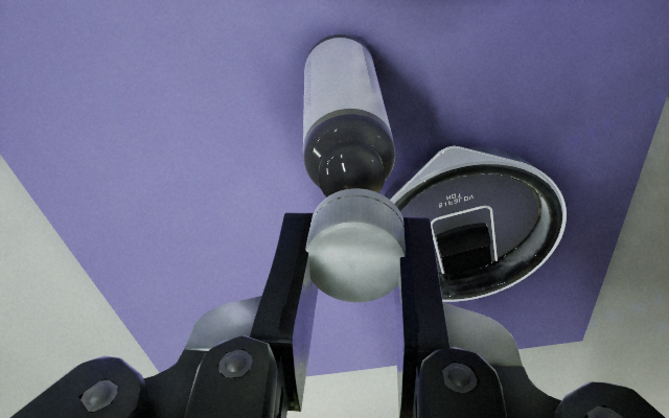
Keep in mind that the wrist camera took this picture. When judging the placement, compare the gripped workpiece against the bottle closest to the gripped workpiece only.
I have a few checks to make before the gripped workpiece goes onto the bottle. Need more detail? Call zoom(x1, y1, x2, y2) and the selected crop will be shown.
zoom(280, 110, 480, 310)
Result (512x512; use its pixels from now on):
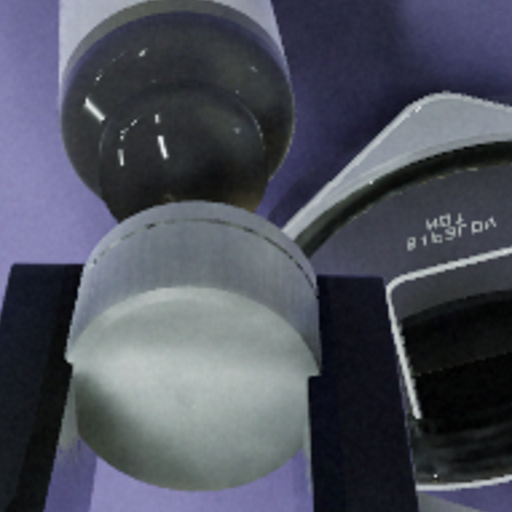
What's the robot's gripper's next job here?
Swing the gripped workpiece's rear end 6° right and 10° away from the camera, pivoting on its leading end. Shift the gripped workpiece 4.5 mm toward the camera. Then guide it straight on.
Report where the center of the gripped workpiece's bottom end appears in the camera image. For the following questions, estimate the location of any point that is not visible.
[198, 304]
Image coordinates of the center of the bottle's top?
[184, 181]
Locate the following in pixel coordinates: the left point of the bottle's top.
[100, 191]
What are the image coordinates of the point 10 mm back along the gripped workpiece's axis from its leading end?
[193, 371]
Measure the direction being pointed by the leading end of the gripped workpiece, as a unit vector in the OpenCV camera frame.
[0.08, -0.51, 0.86]
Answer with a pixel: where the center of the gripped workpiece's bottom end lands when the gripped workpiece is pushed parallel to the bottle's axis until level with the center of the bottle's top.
[187, 217]
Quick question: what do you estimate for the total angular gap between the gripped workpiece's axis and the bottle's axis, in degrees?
12°
